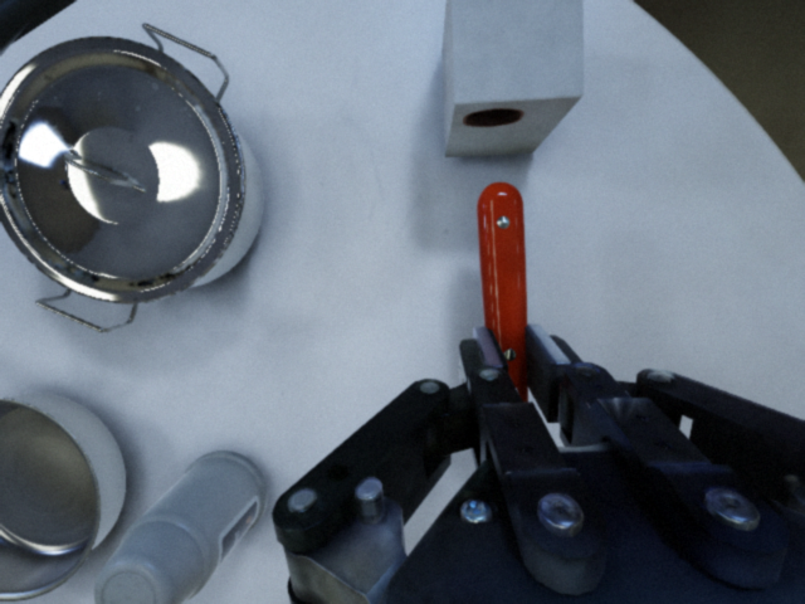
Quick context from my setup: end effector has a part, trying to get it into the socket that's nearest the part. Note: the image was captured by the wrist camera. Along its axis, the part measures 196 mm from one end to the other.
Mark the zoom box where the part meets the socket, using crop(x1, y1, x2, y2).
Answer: crop(300, 60, 630, 390)
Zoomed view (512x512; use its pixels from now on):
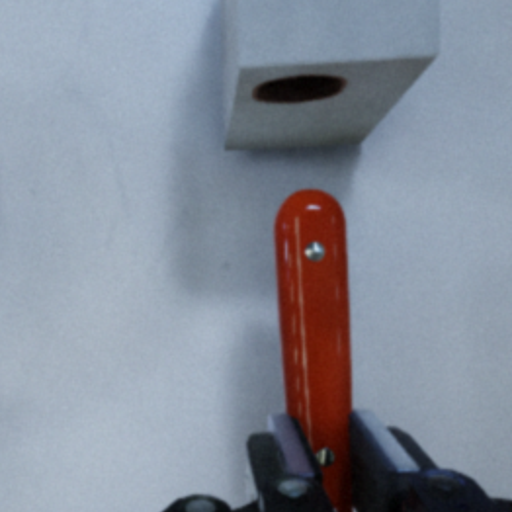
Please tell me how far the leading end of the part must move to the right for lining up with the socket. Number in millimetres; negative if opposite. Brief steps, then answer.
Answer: Leading end at [307, 189], socket at [298, 89]
Gap along the axis ≈ 22.5 mm
Pushed straight in, it lands at [305, 98]
Its miss has a component of 6.0 px to the right
Scale that way ≈ 4.2 px/mm
Offset = 6.0 / 4.2 = 1.4 mm
Final answer: -1.4
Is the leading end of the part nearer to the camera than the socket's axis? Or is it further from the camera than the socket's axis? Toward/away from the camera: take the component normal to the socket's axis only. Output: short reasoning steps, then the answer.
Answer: Leading end at [307, 189], socket at [298, 89]
Gap along the axis ≈ 22.5 mm
Pushed straight in, it lands at [305, 98]
Its miss has a component of 9.4 px further from the camera
Scale that way ≈ 1.5 px/mm
Offset = 9.4 / 1.5 = 6.3 mm
Final answer: Further
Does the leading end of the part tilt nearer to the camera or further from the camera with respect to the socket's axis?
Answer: Further
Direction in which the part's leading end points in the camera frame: [-0.05, -1.00, -0.01]
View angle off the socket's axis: 70°
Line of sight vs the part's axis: 75°
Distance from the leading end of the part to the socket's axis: 6.4 mm
